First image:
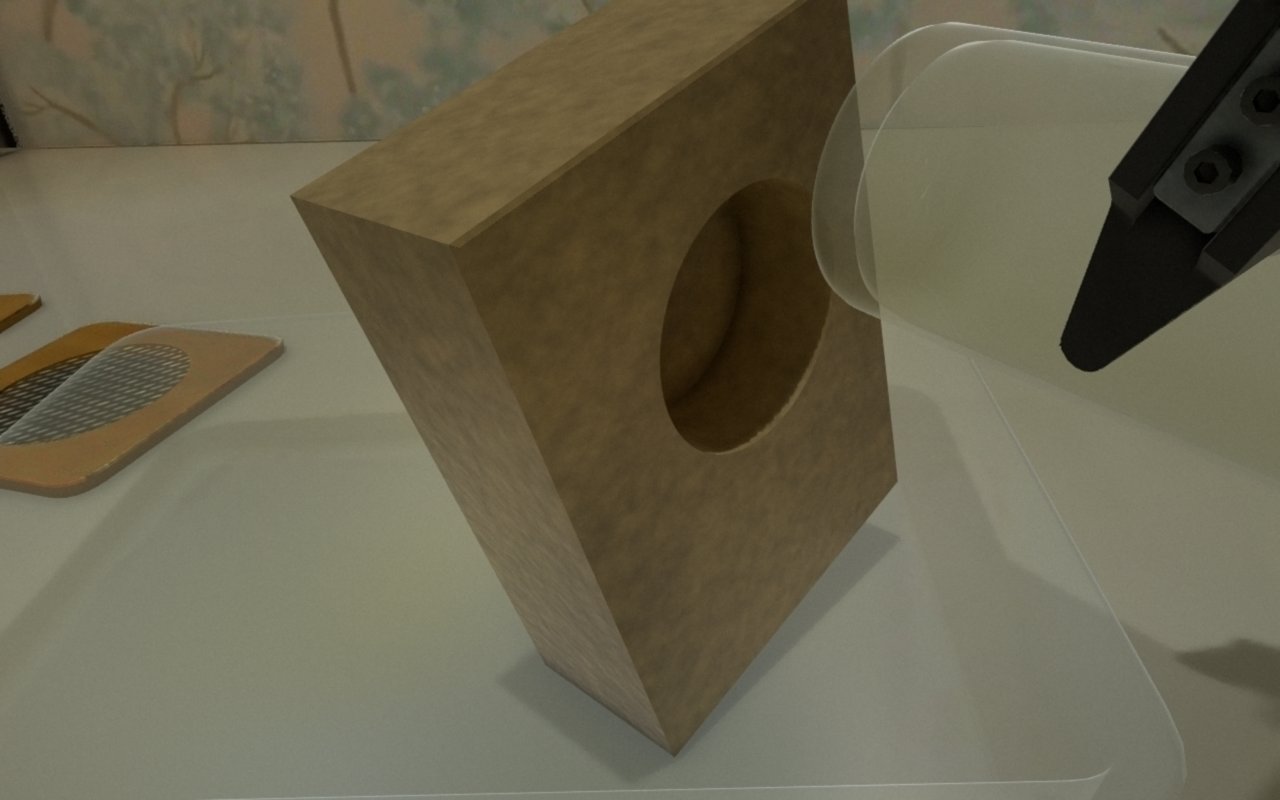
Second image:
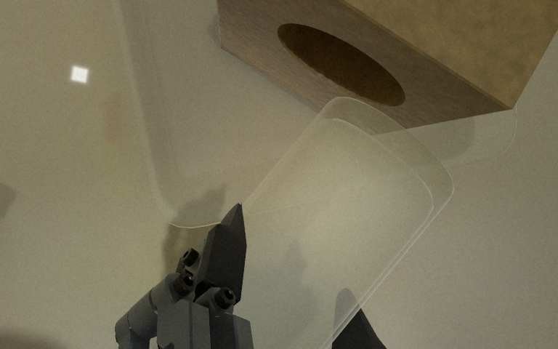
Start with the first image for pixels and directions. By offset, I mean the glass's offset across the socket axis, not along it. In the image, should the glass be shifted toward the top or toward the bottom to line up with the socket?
Toward the bottom

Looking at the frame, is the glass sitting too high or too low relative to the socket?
Too high

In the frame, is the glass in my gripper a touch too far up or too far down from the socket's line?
up

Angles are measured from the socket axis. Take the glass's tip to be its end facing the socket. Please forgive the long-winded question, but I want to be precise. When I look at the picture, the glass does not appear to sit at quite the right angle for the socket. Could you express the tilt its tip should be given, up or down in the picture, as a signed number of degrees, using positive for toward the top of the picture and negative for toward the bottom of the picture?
-7°

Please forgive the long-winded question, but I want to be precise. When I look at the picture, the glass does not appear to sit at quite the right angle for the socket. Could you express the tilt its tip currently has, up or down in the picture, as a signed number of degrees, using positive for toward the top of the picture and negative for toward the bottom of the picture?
+7°

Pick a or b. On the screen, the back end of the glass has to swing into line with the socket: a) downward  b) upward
b

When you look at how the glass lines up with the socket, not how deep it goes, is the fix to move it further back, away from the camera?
No

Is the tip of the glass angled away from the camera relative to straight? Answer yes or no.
yes

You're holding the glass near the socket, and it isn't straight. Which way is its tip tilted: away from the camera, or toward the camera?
away

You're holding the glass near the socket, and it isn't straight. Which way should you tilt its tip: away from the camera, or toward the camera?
toward
